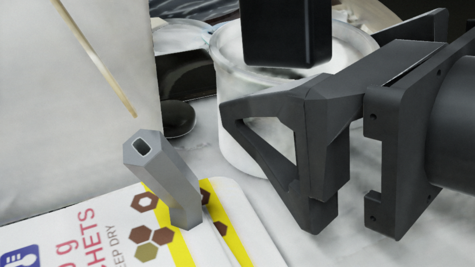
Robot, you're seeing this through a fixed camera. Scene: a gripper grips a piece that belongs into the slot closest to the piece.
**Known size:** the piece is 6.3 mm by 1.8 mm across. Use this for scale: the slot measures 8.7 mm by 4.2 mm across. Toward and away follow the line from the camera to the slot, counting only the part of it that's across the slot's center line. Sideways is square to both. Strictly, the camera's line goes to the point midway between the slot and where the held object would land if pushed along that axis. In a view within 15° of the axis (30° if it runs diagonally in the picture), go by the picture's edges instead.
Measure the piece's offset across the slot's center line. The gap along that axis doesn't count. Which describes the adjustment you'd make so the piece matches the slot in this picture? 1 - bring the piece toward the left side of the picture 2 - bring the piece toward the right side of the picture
1
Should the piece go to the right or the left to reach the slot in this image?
The left
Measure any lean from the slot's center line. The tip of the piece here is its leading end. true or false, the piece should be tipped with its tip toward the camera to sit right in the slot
false
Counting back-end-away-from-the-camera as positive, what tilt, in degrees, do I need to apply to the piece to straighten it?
-14 degrees
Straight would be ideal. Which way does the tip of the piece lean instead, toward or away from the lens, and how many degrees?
Toward the lens, 14°
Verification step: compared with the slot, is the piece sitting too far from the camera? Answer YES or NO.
YES
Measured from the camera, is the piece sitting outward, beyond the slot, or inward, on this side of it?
Outward
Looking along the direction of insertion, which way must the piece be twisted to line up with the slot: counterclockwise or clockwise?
counterclockwise
